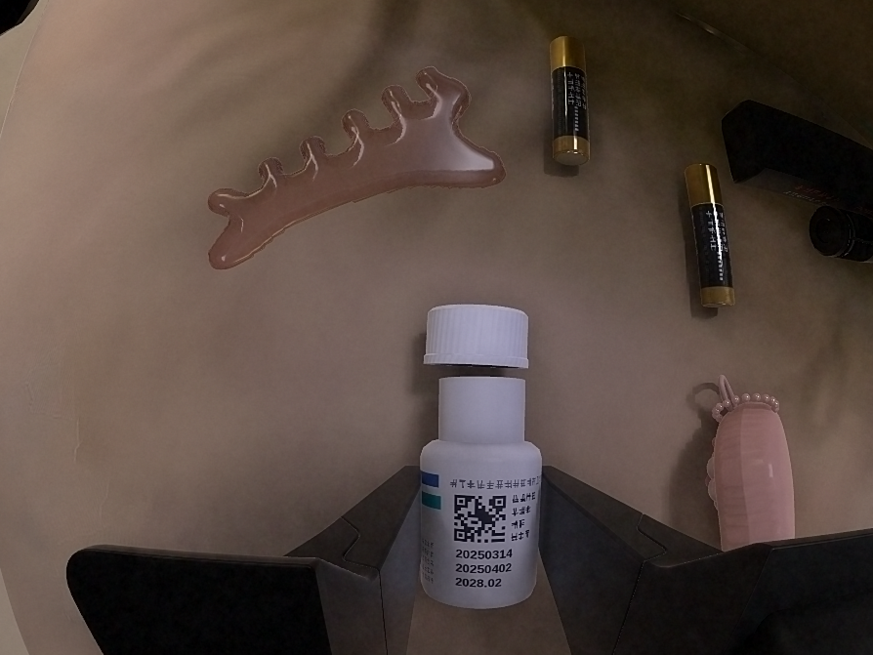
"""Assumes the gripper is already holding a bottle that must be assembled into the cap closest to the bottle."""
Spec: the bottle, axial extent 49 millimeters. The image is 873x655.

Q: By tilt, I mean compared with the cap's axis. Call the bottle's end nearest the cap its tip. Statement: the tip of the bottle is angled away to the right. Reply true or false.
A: false
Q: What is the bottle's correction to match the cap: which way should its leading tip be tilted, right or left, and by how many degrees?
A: Right, 2 degrees
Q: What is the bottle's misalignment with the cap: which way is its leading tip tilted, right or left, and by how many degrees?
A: Left, 2 degrees
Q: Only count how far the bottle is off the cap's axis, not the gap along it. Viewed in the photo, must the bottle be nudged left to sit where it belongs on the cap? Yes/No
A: Yes
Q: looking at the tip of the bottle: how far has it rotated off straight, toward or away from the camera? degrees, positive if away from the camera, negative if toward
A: +4°
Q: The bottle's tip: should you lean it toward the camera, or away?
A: toward
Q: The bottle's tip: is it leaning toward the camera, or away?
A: away
